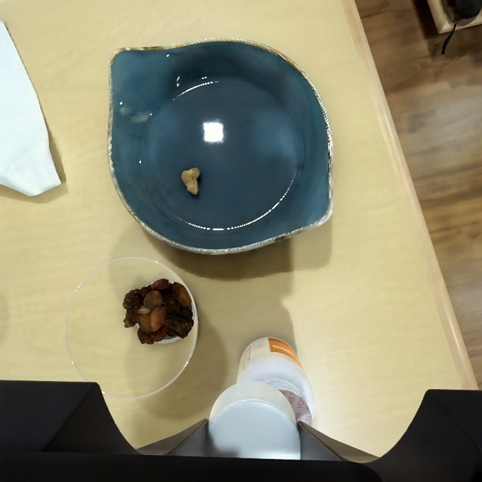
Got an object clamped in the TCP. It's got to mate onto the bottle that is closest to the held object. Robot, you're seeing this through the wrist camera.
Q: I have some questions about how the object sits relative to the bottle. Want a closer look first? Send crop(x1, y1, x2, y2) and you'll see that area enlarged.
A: crop(110, 272, 320, 482)
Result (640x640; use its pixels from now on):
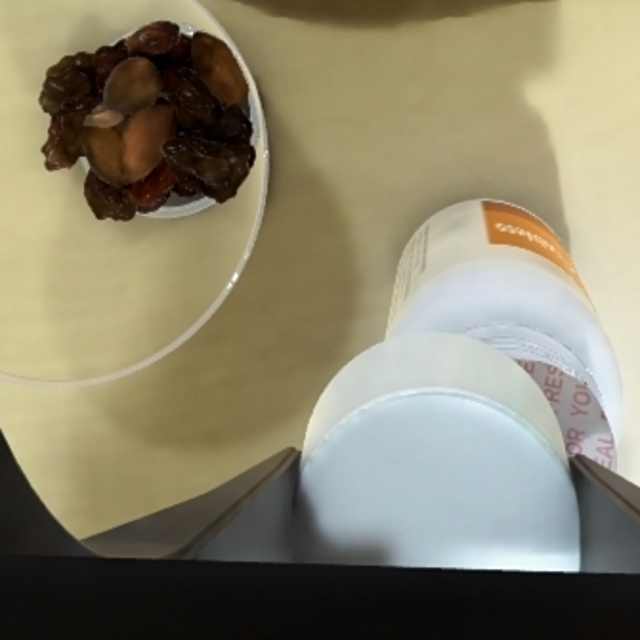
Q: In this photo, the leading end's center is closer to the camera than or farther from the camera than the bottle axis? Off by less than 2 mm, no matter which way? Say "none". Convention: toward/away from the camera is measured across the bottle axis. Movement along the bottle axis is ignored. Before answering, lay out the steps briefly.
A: Leading end at x=433, y=463, bottle at x=508, y=463
Gap along the axis ≈ 5.5 mm
Pushed straight on, it lands at x=434, y=445
Its miss has a component of 19.1 px closer to the camera
Scale that way ≈ 6.12 px/mm
Offset = 19.1 / 6.12 = 3.1 mm
=> Closer
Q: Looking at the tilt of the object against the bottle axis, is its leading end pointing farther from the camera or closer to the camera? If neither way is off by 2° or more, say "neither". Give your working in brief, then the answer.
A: Leading end at x=433, y=463
10 mm back along its center line: x=434, y=505
If it were straight, that would be at x=432, y=499
The difference has a component of 6.3 px farther from the camera
At about 6.88 px/mm, that's 6.3 / 6.88 = 0.9 mm
Its back end leans asin(0.9 / 10) = 5° that way, so its leading end points closer to the camera
=> Closer
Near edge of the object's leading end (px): x=426, y=331
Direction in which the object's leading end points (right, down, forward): [0.03, 0.02, 1.00]
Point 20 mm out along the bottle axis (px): x=518, y=538
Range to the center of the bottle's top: 17.3 cm
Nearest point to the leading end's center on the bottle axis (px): x=510, y=481
